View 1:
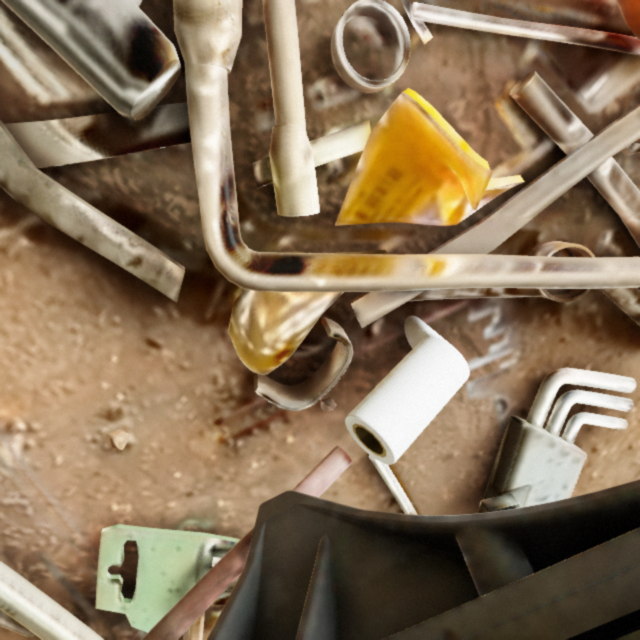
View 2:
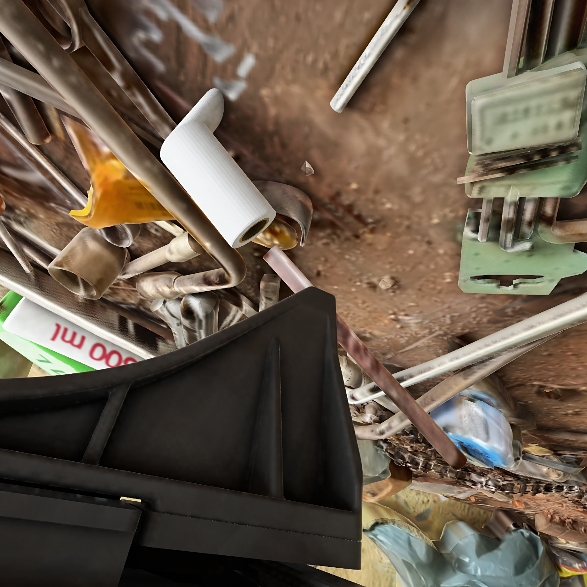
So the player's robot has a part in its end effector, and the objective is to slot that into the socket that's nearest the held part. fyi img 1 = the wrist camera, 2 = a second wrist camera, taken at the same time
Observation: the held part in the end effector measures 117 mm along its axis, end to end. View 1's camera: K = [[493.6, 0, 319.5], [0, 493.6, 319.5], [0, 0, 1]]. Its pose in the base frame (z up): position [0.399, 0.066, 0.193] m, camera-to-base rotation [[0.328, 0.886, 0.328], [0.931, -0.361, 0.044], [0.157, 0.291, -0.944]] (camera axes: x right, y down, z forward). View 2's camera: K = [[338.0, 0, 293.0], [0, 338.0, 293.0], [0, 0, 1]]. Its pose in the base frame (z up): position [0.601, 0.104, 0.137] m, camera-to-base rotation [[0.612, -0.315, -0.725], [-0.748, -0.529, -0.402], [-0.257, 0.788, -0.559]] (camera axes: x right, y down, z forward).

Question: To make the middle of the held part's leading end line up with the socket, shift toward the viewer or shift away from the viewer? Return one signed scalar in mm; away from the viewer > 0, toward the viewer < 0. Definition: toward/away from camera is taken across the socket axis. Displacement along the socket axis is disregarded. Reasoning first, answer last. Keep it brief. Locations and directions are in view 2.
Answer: View 2: leading end at (269,251), socket at (254,230)
View 1: leading end at (343,454), socket at (369,440)
Let g be the gap along the axis, d the offset away from view 2's camera, and s the offset to the right in view 2
s ≈ -0.4 mm
In view 2 it looks 10.5 mm out along the axis: 0.97 g + 0.24 d = 10.5
In view 1 it looks -3.1 mm across the axis (right is positive): -1.0 d + 0.06 s = -3.1
Solving: g = 10.1 mm, d = 3.1 mm
Answer: -3.1

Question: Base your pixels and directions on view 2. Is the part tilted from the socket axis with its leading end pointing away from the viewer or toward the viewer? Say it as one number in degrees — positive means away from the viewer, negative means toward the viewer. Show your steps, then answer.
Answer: Leading end at (269,251)
50 mm back along its center line: (350,341)
If it were straight, that would be at (346,346)
The difference has a component of 0.7 px away from the viewer
At about 0.47 px/mm, that's 0.7 / 0.47 = 1.5 mm
Its rear end leans asin(1.5 / 50) = 2° that way, so its leading end points toward the viewer
Answer: -2

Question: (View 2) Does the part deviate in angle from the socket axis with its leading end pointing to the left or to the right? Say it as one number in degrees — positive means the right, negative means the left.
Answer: -3

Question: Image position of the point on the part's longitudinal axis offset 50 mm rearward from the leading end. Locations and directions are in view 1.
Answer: (231,568)

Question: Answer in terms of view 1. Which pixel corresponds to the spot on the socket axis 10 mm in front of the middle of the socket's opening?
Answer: (350,460)

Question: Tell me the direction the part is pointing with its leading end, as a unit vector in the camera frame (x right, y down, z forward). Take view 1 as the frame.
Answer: [0.71, -0.60, 0.37]

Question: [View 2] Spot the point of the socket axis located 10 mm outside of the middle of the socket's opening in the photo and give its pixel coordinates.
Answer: (269,249)

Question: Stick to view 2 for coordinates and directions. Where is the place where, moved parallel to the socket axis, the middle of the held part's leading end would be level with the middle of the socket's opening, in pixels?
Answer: (254,232)

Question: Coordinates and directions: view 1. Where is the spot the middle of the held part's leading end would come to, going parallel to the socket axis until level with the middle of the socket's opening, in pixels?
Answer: (362,434)

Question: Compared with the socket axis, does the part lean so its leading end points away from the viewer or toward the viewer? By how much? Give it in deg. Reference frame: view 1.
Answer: Toward, 3°

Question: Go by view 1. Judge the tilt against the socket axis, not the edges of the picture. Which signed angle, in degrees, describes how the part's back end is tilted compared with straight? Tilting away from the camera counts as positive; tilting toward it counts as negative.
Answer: +3°
